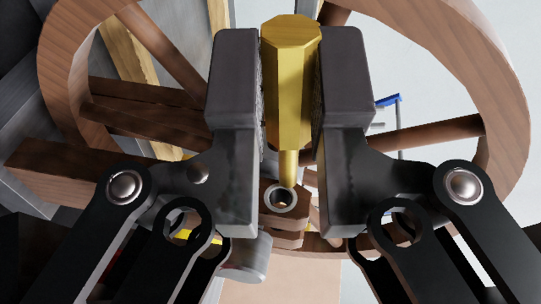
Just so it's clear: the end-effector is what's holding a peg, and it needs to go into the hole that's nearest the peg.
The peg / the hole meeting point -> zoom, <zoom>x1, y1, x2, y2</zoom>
<zoom>220, 80, 360, 220</zoom>
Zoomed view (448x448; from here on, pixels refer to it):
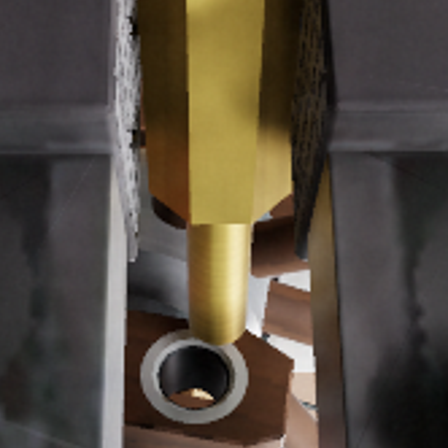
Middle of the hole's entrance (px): (194, 375)
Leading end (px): (217, 326)
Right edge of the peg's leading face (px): (246, 327)
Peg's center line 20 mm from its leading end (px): (220, 172)
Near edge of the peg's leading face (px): (216, 350)
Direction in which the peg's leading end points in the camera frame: [0.03, 0.62, 0.78]
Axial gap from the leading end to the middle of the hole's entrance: 0 mm
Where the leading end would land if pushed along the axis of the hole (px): (217, 328)
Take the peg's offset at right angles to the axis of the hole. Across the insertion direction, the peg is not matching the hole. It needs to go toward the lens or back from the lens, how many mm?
Toward the lens, 5 mm.
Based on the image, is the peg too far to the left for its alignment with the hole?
No
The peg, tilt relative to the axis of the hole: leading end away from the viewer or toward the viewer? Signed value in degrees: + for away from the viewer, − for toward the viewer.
-1
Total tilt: 2°
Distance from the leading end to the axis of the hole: 5 mm
